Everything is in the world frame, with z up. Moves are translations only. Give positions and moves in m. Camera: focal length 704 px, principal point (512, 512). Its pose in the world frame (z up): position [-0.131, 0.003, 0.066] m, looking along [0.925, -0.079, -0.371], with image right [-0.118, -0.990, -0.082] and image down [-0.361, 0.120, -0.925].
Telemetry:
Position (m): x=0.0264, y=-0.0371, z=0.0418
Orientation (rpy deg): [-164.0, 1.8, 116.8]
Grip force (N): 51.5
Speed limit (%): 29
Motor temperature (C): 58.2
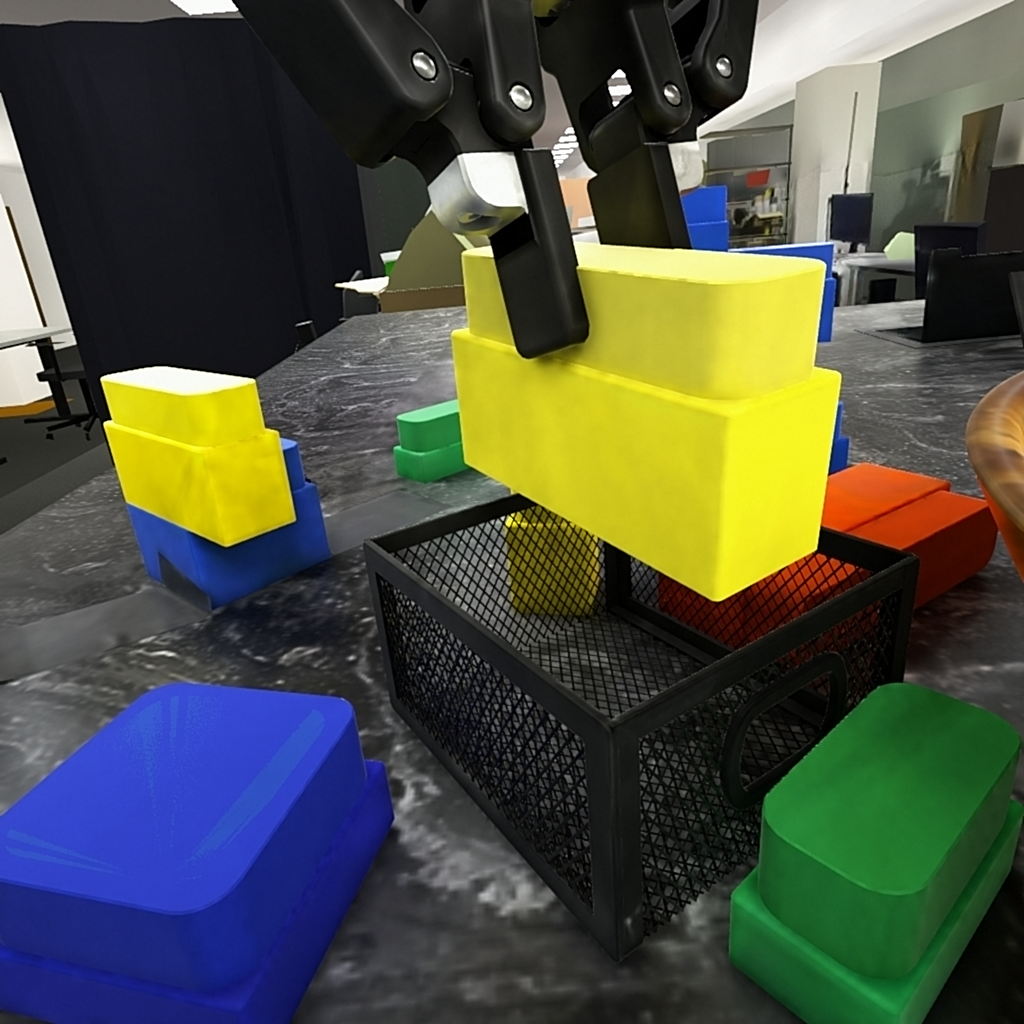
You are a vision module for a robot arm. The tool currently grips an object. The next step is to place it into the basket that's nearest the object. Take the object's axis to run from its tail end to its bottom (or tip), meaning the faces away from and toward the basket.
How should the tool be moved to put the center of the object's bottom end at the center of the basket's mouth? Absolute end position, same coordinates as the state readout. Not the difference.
x=0.0322, y=-0.0383, z=0.0252
